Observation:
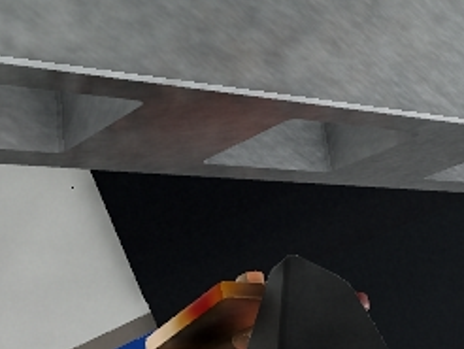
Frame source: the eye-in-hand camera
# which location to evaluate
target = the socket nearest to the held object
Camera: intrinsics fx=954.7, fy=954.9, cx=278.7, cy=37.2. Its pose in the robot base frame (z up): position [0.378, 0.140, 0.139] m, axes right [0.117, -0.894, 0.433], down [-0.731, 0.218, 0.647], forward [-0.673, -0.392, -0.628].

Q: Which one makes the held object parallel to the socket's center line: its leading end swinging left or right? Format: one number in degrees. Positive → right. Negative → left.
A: 4
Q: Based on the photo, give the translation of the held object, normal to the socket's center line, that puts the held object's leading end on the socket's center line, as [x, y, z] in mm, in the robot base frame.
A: [2.2, -10.6, 3.7]
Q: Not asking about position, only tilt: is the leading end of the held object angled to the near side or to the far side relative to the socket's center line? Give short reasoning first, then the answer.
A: If it were straight, the held object would be seen about 82° from end-on
It's seen about 68° from end-on
Its back end leans 82 - 68 = 14° to the near side, so its leading end points to the far side
Final answer: Far side
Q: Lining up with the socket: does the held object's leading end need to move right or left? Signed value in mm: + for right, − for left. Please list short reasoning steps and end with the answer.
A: Leading end at [249, 277], socket at [312, 148]
Gap along the axis ≈ 17.2 mm
Pushed straight in, it lands at [235, 159]
Its miss has a component of 77.7 px left
Scale that way ≈ 6.78 px/mm
Offset = 77.7 / 6.78 = 11.5 mm
Final answer: 11.5
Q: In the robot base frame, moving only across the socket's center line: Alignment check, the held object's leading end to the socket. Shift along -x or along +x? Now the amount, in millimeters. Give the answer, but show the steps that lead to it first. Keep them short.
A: Move right ≈ 11.5 mm, along [0.20, -0.92, 0.33]
Move to the far side ≈ 0.1 mm, along [-0.89, -0.31, -0.33]
x: 11.5 × 0.2 + 0.1 × -0.89 = 2.2 mm
Final answer: +x, 2.2 mm
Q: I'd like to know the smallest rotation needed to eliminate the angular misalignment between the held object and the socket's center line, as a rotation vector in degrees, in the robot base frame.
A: [-1, -14, 3]
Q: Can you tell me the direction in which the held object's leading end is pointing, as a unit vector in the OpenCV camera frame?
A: [-0.20, -0.79, 0.57]
